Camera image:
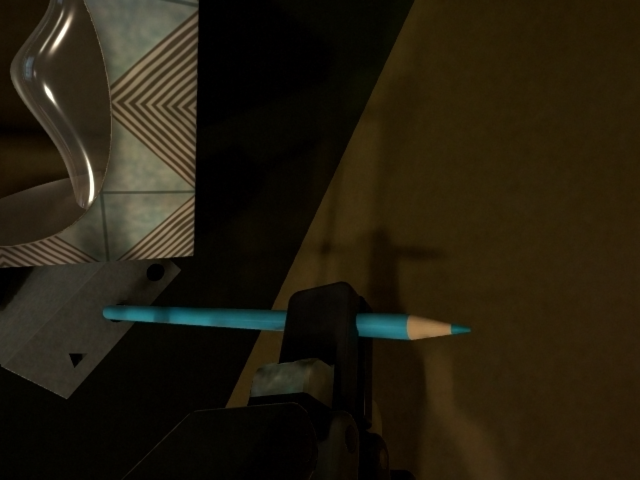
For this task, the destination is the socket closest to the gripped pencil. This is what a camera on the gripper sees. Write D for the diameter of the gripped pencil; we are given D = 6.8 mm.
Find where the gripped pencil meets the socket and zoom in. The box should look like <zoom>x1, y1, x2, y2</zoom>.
<zoom>60, 270, 160, 370</zoom>
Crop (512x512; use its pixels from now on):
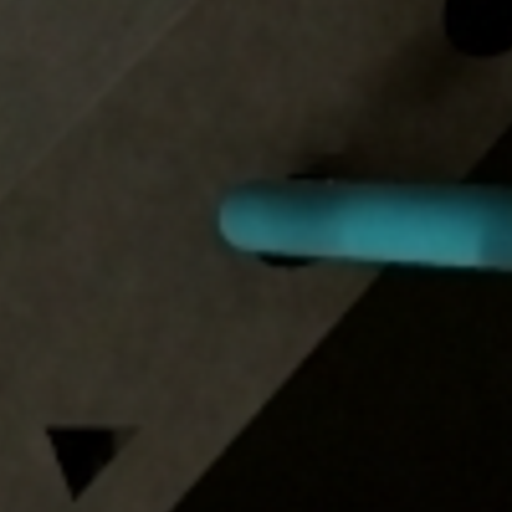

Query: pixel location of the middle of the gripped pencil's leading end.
(250, 215)

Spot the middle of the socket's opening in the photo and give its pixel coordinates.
(298, 221)

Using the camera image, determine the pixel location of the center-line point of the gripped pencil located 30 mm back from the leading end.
(426, 223)

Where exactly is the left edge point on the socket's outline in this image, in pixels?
(246, 234)

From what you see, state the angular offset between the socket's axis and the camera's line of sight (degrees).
26°

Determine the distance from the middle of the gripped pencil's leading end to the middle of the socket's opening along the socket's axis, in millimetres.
2.0 mm

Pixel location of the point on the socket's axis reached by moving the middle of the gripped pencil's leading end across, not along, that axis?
(306, 226)

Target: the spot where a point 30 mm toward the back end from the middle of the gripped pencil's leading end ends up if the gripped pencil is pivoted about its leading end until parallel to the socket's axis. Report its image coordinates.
(365, 310)

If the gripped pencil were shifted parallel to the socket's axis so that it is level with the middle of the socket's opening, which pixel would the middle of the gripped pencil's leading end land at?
(243, 209)

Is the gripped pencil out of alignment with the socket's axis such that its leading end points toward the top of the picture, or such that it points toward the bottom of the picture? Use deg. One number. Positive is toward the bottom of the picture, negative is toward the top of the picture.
+11

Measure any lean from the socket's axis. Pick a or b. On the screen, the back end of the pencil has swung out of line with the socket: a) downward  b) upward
b

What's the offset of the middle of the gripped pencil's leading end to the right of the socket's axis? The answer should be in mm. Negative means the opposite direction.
-4.8

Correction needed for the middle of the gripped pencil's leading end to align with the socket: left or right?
Right

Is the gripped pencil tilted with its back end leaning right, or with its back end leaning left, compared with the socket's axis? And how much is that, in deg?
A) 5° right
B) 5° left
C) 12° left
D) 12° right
D

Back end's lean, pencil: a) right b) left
a

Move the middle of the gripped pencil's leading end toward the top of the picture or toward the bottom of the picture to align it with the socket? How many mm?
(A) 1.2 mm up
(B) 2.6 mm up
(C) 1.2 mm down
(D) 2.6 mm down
D

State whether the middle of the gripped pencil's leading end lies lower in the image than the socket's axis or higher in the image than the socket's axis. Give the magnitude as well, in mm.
Higher, 2.6 mm

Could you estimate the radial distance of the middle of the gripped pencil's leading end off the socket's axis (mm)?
5.5 mm
